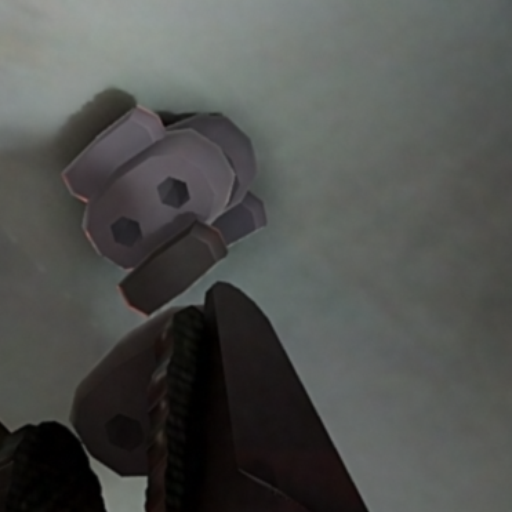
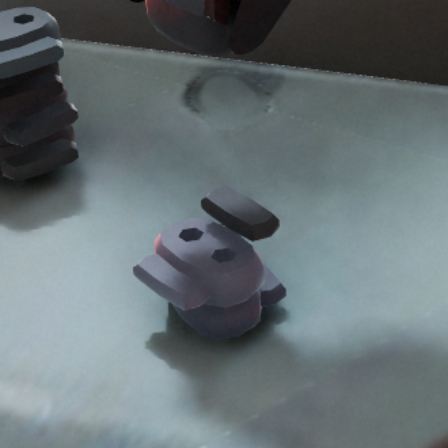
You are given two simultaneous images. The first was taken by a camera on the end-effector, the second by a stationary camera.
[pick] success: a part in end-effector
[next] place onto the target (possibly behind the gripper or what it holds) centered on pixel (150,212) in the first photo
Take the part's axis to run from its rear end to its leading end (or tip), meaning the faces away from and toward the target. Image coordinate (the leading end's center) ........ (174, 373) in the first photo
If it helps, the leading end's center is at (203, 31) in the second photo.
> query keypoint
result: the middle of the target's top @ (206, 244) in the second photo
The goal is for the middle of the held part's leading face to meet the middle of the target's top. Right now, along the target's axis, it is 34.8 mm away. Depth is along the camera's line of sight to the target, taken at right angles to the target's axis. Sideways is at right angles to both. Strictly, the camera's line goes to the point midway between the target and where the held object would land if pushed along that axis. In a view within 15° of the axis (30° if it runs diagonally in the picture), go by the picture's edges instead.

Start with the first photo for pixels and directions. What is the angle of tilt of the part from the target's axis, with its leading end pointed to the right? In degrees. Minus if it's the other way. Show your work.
Leading end at (174, 373)
10 mm back along its center line: (145, 426)
If it were straight, that would be at (147, 426)
The difference has a component of 1.7 px to the left
At about 10.08 px/mm, that's 1.7 / 10.08 = 0.2 mm
Its rear end leans asin(0.2 / 10) = 1° that way, so its leading end points to the right
Final answer: 1
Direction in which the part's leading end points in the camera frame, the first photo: [0.26, -0.32, 0.91]
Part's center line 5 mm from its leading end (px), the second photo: (201, 4)
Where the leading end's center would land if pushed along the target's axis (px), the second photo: (217, 204)
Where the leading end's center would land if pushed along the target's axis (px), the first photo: (247, 227)

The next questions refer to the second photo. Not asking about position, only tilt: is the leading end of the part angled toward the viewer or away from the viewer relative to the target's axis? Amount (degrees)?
1 degree away
